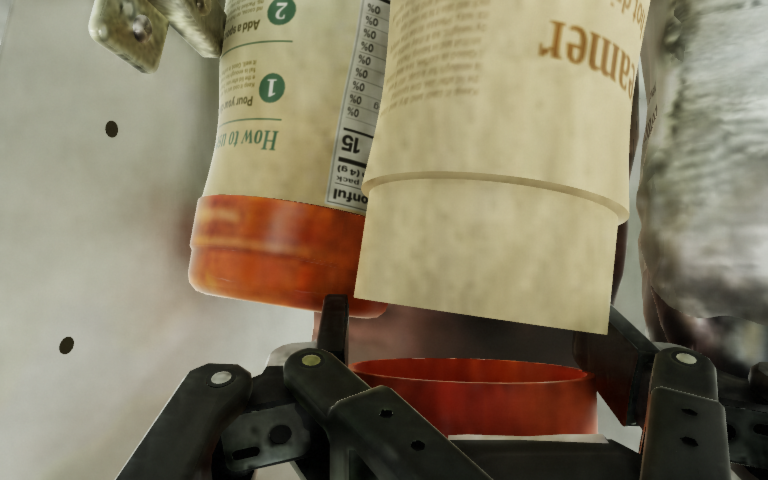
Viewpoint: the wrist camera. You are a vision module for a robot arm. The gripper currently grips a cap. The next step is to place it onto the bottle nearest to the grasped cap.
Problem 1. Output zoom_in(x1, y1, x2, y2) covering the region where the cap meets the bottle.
zoom_in(240, 30, 690, 480)
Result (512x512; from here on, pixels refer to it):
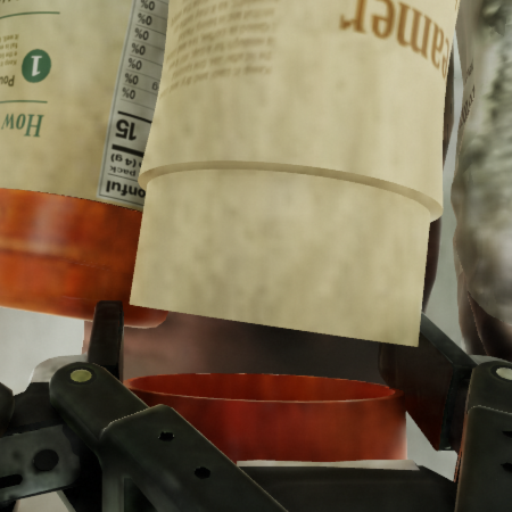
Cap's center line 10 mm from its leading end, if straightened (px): (252, 421)
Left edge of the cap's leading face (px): (121, 379)
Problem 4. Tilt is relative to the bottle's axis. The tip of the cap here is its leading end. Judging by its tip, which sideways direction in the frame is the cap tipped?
Left
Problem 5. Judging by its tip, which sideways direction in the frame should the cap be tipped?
Right
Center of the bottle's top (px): (268, 325)
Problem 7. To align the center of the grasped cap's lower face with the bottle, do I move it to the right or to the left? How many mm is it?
1.0 mm right
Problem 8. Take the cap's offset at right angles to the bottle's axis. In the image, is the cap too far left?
Yes
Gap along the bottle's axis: 16.2 mm
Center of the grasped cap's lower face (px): (257, 383)
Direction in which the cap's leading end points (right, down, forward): [0.02, -0.99, 0.14]
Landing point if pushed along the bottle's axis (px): (264, 324)
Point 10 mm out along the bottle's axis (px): (263, 366)
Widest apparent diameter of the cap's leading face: 284 px
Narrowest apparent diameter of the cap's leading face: 29 px
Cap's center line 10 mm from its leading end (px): (257, 422)
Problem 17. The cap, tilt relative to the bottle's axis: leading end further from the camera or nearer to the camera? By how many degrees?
0.4° further
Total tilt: 7.2°
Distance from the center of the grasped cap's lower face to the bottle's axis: 17.2 mm
